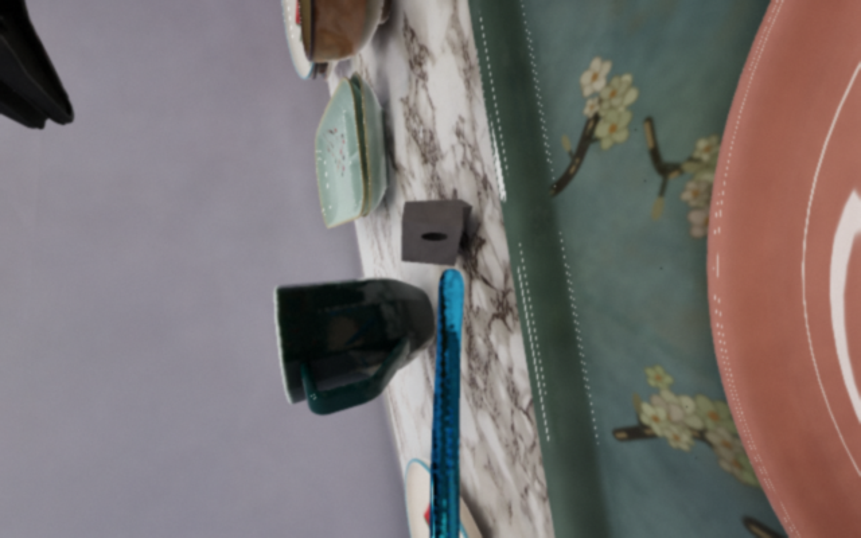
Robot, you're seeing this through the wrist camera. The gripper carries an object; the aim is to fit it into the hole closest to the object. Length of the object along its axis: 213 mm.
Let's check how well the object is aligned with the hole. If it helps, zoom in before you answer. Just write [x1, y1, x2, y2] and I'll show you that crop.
[390, 200, 540, 350]
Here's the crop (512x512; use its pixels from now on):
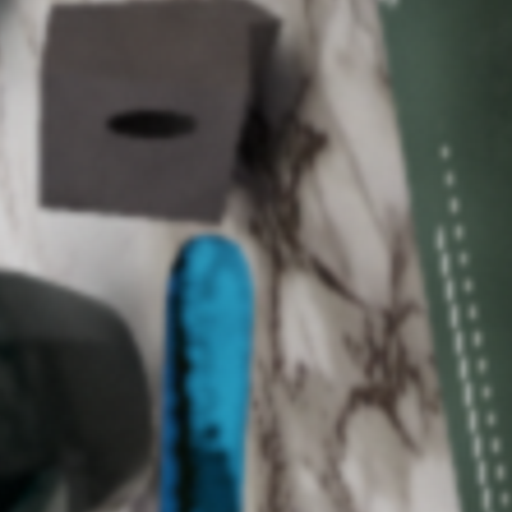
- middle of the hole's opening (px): (152, 124)
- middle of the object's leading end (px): (211, 236)
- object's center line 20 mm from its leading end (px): (210, 336)
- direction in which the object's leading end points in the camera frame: [0.06, -0.65, 0.76]
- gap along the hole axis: 24.1 mm
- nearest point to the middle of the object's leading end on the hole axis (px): (145, 238)
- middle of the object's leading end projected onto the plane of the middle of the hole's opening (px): (212, 122)
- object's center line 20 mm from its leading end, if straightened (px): (210, 350)
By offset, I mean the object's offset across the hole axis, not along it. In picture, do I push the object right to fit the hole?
No
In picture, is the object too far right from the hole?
Yes
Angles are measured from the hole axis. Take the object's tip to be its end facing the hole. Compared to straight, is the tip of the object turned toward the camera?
No
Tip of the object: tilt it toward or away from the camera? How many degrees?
Toward, 9°
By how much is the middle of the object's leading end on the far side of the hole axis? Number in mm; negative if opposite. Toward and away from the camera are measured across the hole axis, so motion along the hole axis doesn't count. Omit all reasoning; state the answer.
-1.0
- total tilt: 9°
